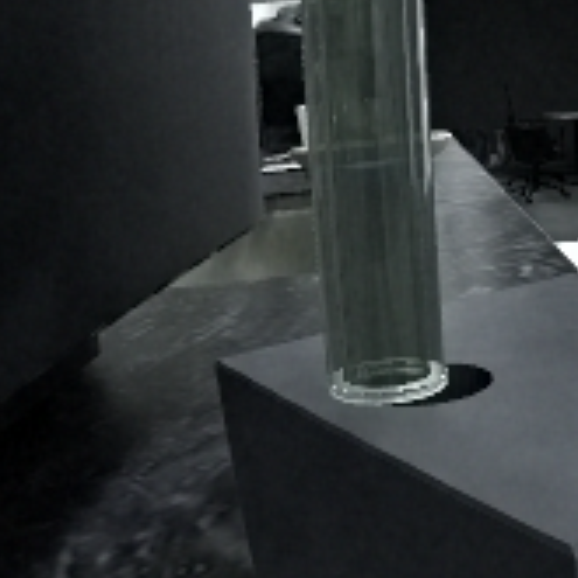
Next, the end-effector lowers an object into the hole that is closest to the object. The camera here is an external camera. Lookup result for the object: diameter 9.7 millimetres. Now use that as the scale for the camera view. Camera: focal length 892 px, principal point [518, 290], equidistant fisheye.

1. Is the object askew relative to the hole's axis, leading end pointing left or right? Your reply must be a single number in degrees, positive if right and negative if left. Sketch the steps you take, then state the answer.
Leading end at [388, 385]
20 mm back along its center line: [369, 139]
If it were straight, that would be at [361, 140]
The difference has a component of 8.1 px right
At about 12.75 px/mm, that's 8.1 / 12.75 = 0.6 mm
Its tail end leans asin(0.6 / 20) = 2° that way, so its leading end points left
Final answer: -2
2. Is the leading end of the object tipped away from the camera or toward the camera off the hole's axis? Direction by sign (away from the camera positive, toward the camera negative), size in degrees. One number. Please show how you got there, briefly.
If it were straight, the object would be seen about 72° from end-on
It's seen about 73° from end-on
Its tail end leans 73 - 72 = 1° away from the camera, so its leading end points toward the camera
Final answer: -1
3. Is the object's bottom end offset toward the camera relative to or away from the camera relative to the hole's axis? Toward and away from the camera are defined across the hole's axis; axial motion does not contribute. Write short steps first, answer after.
Leading end at [388, 385], hole at [426, 383]
Gap along the axis ≈ 2.6 mm
Pushed straight in, it lands at [391, 414]
Its miss has a component of 26.8 px toward the camera
Scale that way ≈ 3.65 px/mm
Offset = 26.8 / 3.65 = 7.3 mm
Final answer: toward
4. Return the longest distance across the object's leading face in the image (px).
119 px
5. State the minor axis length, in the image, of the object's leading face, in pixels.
35 px
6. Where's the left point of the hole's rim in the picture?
[359, 390]
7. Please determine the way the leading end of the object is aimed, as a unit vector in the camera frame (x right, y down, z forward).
[0.05, 0.98, 0.20]
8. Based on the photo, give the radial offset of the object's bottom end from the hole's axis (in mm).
8.1 mm
